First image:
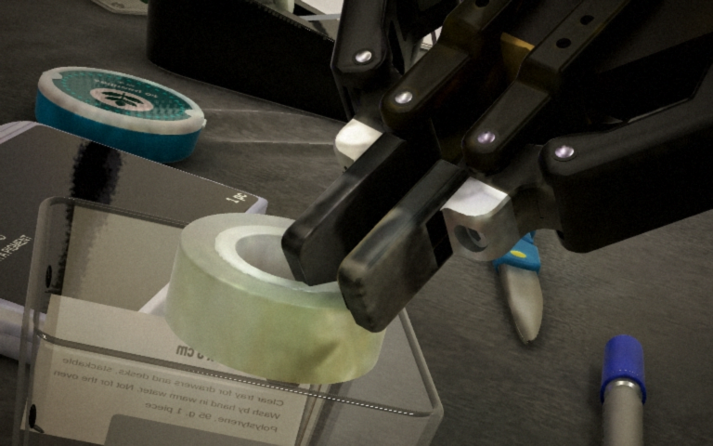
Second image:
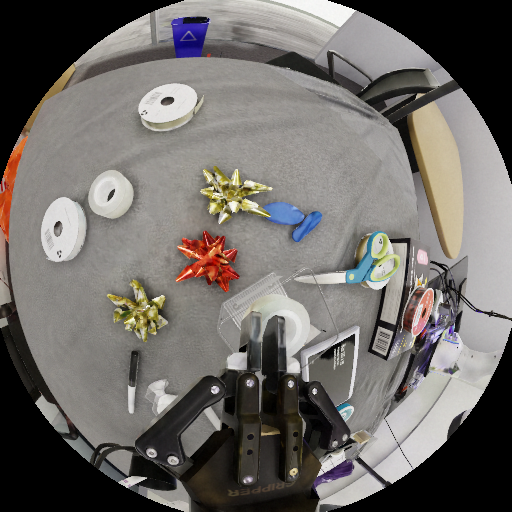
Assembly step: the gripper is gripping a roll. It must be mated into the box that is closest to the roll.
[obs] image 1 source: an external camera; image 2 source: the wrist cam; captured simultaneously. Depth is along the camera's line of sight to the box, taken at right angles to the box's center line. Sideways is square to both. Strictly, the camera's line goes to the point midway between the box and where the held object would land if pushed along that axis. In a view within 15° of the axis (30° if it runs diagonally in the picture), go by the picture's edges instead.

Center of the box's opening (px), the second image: [289, 336]
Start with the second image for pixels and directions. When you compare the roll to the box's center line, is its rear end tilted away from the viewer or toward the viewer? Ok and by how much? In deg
Toward, 2°
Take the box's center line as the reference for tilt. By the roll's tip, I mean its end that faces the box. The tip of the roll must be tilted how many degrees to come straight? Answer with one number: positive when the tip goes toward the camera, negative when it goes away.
+2°
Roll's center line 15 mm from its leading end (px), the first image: [285, 275]
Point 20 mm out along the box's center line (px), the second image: [299, 346]
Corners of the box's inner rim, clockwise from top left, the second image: [216, 327], [309, 266], [339, 338], [269, 390]
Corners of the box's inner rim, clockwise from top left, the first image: [50, 193], [384, 266], [440, 415], [33, 333]
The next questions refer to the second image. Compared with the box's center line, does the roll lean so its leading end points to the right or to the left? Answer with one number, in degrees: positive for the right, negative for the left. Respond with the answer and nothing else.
-2
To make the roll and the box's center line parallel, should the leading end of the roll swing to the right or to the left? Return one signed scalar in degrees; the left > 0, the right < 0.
-2
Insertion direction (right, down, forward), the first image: [-0.27, 0.92, 0.30]
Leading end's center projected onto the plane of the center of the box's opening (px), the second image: [270, 323]
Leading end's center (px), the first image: [271, 331]
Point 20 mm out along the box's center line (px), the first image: [250, 223]
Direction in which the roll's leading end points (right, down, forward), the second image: [-0.29, 0.02, 0.96]
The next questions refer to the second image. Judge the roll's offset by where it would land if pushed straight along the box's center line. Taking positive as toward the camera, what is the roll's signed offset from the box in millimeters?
+25.3 mm
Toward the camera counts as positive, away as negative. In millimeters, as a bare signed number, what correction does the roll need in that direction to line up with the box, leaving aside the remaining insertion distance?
-25.3
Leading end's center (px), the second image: [271, 324]
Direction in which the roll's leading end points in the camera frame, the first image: [-0.24, 0.91, 0.34]
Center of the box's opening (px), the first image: [230, 296]
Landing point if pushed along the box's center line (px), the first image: [268, 341]
